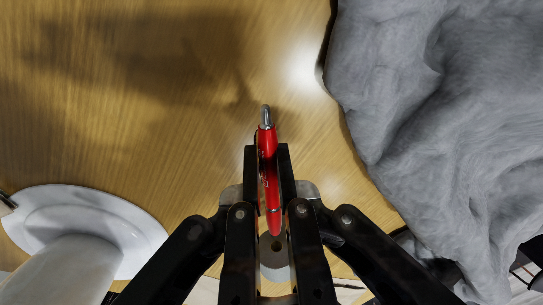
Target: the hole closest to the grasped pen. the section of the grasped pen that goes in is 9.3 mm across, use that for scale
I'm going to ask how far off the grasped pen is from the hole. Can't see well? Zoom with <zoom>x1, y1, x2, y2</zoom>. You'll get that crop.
<zoom>240, 180, 340, 280</zoom>
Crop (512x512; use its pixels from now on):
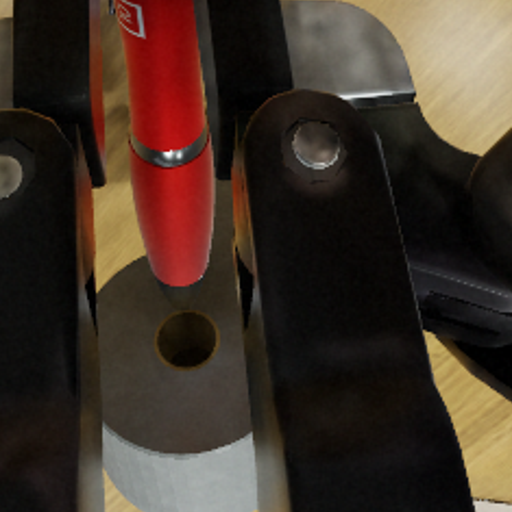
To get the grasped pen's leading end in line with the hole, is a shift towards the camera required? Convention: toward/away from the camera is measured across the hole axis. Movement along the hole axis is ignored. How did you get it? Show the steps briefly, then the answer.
Leading end at (182, 300), hole at (186, 339)
Gap along the axis ≈ 4.6 mm
Pushed straight in, it lands at (185, 316)
Its miss has a component of 23.2 px away from the camera
Scale that way ≈ 4.91 px/mm
Offset = 23.2 / 4.91 = 4.7 mm
Answer: Yes
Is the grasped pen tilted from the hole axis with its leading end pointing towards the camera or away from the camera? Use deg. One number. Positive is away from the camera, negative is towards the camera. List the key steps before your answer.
If it were straight, the grasped pen would be seen about 35° from end-on
It's seen about 28° from end-on
Its tail end leans 35 - 28 = 7° towards the camera, so its leading end points away from the camera
Answer: 7
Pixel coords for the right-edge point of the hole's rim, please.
(215, 333)
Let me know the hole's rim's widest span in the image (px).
60 px
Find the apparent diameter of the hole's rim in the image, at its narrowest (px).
55 px
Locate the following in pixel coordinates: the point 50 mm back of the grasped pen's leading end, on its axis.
(169, 138)
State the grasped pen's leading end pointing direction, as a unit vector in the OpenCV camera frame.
[0.05, 0.78, 0.62]
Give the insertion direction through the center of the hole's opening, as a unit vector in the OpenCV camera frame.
[0.12, 0.85, 0.51]
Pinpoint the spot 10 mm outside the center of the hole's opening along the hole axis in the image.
(180, 306)
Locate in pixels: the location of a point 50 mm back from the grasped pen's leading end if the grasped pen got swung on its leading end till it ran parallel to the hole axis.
(147, 108)
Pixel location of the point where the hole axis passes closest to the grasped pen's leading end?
(183, 324)
